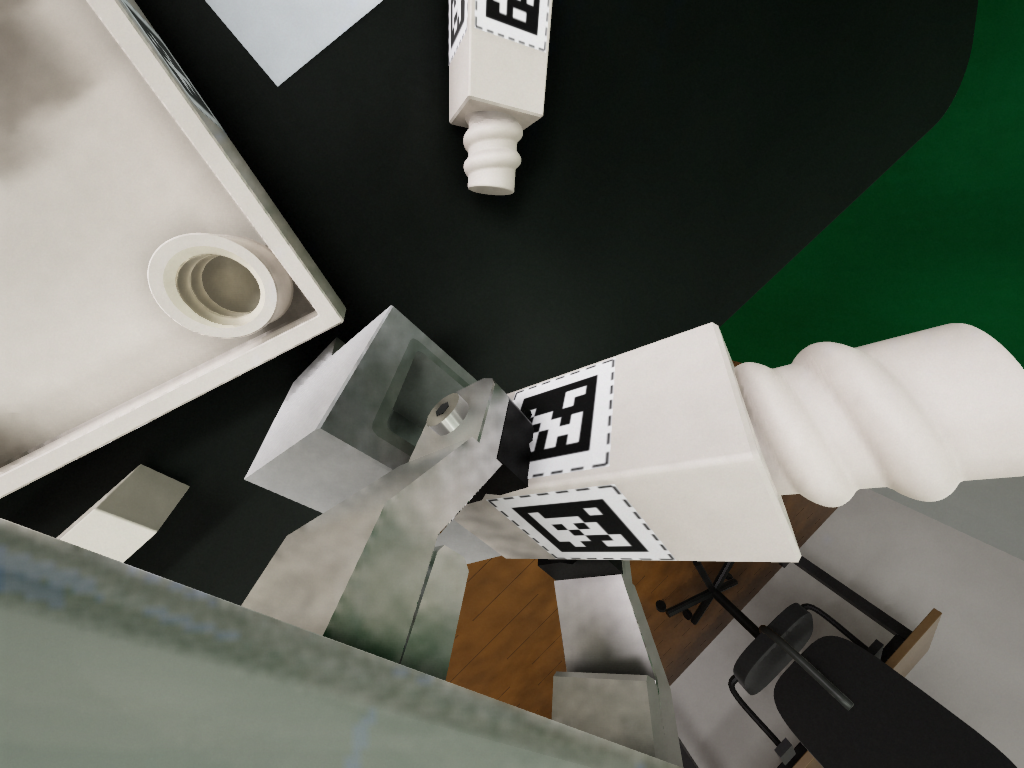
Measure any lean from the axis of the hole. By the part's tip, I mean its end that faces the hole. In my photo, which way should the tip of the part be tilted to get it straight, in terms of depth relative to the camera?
Toward the camera
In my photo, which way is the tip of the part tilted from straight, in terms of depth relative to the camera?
Away from the camera
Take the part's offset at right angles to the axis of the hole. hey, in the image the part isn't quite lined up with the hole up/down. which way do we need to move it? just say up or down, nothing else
up
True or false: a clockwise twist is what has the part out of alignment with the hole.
True
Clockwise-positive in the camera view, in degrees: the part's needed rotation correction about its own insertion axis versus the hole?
-6°
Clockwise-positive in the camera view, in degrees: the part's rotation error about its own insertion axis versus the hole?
6°
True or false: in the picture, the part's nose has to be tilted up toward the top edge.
False
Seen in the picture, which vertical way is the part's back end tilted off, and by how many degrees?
Down, 8°
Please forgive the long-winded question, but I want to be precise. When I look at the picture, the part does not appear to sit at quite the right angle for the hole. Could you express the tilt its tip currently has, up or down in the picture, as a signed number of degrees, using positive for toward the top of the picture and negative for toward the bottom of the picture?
+8°
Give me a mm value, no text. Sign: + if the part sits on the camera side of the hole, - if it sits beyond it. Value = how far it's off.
7
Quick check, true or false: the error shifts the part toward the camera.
True
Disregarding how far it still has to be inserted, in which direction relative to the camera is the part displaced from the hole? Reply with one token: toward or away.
toward
